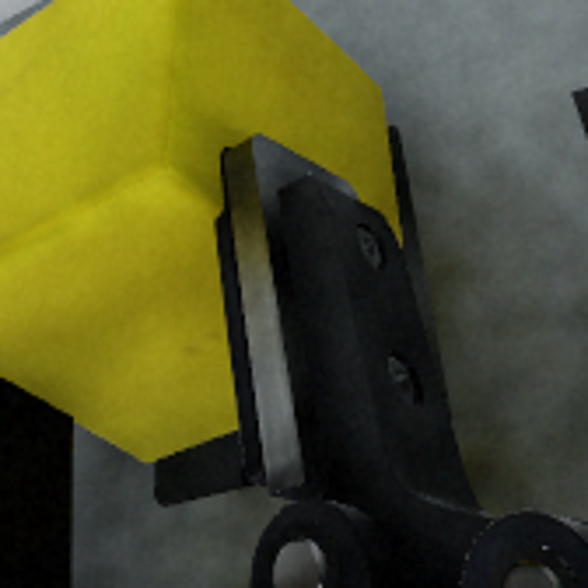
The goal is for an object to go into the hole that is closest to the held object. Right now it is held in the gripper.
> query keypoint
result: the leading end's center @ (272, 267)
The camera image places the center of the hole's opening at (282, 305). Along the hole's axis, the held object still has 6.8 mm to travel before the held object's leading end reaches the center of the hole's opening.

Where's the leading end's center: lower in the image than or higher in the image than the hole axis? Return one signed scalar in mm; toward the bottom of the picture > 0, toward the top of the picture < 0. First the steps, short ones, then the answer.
Leading end at (272, 267), hole at (282, 305)
Gap along the axis ≈ 6.8 mm
Pushed straight in, it lands at (295, 284)
Its miss has a component of 25.0 px toward the top of the picture
Scale that way ≈ 6.33 px/mm
Offset = 25.0 / 6.33 = 3.9 mm
Answer: -3.9
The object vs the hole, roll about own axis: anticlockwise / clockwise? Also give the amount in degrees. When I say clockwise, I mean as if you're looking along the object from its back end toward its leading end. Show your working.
Across its leading end, its midline runs from (160, 319) to (402, 208)
Matched to the hole, that would run from (160, 316) to (402, 211)
So it's rolled about 1° anticlockwise
Answer: 1 deg anticlockwise
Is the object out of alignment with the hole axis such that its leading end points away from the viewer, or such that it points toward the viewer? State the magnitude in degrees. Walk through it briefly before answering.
If it were straight, the object would be seen about 42° from end-on
It's seen about 50° from end-on
Its back end leans 50 - 42 = 8° away from the viewer, so its leading end points toward the viewer
Answer: 8 deg toward
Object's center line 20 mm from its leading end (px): (189, 204)
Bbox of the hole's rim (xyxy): [153, 120, 455, 511]
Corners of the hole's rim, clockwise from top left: (163, 215), (398, 120), (455, 435), (153, 511)
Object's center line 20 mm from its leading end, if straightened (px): (198, 212)
